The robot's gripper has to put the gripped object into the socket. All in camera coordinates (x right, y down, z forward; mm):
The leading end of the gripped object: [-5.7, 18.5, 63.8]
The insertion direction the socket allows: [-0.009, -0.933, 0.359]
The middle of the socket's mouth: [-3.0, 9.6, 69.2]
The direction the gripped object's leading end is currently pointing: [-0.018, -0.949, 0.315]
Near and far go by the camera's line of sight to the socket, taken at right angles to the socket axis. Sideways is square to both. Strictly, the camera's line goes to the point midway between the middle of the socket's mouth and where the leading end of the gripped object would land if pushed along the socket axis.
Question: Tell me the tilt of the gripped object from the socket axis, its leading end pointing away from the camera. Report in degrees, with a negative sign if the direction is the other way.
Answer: -3
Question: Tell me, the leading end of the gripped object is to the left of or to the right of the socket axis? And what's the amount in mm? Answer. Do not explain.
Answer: left, 3 mm
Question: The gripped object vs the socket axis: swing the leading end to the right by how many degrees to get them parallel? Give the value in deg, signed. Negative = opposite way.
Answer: 1
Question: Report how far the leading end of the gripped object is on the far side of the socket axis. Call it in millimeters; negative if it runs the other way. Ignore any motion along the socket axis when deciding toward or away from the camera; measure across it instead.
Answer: -2
